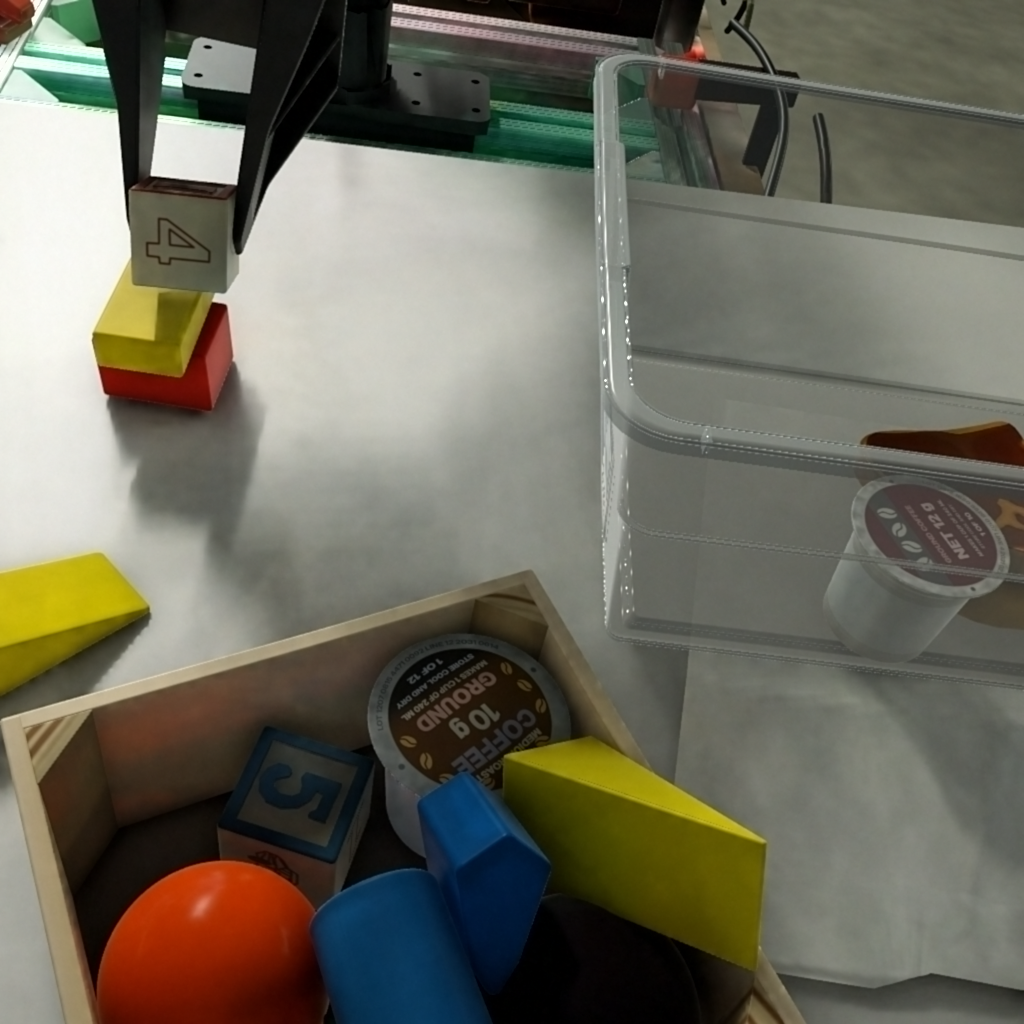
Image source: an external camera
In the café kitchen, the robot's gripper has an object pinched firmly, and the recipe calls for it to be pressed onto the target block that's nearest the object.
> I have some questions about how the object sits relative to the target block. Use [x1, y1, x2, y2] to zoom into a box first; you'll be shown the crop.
[60, 90, 430, 460]
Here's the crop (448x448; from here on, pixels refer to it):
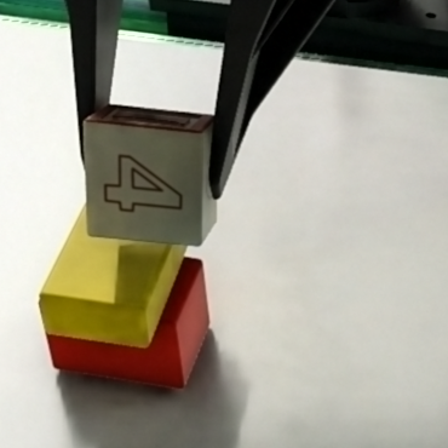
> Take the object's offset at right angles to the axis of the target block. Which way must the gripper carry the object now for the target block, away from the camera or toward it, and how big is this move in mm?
Away from the camera, 13 mm.
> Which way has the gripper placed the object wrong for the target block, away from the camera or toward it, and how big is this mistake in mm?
Toward the camera, 13 mm.
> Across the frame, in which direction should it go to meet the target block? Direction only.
left
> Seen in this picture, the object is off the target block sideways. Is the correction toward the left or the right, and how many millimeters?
Toward the left, 9 mm
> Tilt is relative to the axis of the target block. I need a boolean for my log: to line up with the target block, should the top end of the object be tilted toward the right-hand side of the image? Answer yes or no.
no
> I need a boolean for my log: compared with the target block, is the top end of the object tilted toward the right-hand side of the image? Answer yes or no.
yes
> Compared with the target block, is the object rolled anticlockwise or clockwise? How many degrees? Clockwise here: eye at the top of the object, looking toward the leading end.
5° anticlockwise
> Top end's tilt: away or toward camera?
away
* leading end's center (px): x=154, y=229
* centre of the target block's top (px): x=121, y=235
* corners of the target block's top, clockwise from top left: x=99, y=169, x=196, y=184, x=145, y=308, x=37, y=292
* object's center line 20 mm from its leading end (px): x=154, y=156
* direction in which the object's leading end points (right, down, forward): [-0.12, 0.90, 0.41]
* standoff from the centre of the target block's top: 11 mm
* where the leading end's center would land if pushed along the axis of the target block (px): x=156, y=261
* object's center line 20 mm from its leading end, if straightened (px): x=149, y=167
